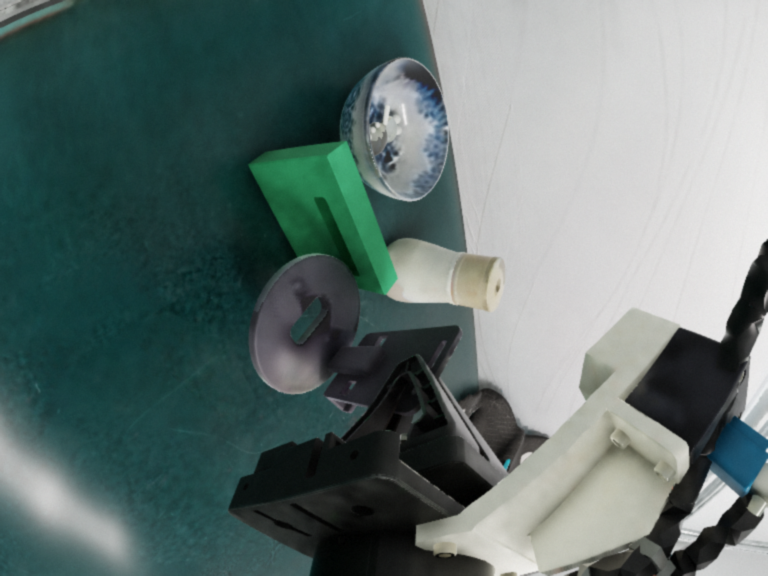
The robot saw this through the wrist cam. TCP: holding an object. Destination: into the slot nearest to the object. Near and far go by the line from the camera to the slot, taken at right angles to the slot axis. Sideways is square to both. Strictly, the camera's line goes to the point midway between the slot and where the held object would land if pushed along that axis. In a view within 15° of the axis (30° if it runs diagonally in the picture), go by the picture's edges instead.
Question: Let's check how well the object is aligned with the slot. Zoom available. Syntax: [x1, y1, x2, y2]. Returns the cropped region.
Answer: [200, 110, 500, 410]
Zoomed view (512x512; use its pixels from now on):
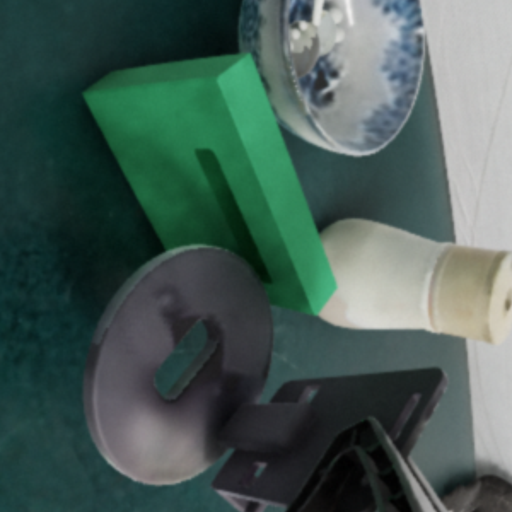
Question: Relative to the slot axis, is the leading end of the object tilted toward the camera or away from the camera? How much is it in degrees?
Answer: 1 degree toward
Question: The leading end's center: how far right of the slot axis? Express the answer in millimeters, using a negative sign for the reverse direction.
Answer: 22.2
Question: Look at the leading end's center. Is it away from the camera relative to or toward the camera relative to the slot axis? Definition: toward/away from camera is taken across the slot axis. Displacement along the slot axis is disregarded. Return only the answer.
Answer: Away
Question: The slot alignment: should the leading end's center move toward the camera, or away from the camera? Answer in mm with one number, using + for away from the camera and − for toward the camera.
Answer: -16.6
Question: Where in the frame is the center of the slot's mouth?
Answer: [235, 220]
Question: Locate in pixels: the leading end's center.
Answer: [258, 284]
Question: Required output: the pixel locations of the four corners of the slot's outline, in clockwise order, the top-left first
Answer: [192, 148], [212, 148], [274, 285], [255, 281]
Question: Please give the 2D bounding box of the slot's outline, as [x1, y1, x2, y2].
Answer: [192, 148, 274, 285]
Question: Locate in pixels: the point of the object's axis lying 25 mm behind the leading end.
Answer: [220, 330]
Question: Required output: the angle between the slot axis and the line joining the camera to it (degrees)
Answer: 57
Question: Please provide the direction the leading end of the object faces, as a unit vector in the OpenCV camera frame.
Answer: [0.51, -0.69, 0.51]
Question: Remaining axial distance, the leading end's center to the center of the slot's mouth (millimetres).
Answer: 3.9 mm
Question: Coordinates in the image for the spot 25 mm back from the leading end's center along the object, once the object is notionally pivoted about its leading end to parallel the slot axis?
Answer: [220, 329]
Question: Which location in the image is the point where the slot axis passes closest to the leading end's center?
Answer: [229, 227]
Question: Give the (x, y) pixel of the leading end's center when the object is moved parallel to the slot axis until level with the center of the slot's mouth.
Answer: [264, 277]
